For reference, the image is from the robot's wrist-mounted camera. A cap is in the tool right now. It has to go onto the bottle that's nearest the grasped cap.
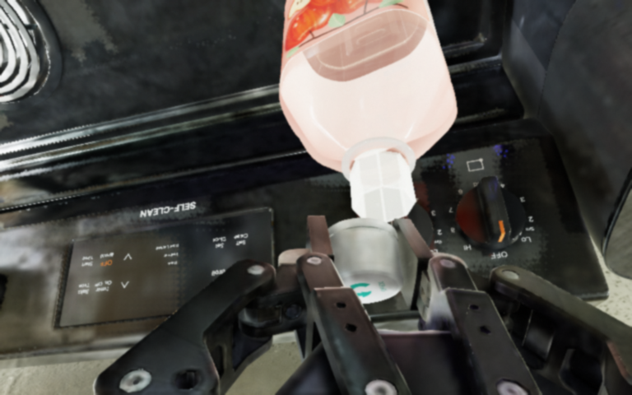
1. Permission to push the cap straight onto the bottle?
Not yet. Shift the cap 11 mm right and 9 mm closer to the camera. Then slide it straight on.
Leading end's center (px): [359, 237]
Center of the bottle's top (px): [383, 205]
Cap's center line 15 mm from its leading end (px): [362, 270]
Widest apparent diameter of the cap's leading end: 75 px
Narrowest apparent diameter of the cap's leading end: 39 px
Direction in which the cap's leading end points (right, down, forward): [-0.02, -0.79, 0.61]
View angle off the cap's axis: 59 degrees
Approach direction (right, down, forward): [-0.01, -0.79, 0.62]
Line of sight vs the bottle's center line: 54 degrees
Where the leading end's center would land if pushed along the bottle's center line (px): [357, 220]
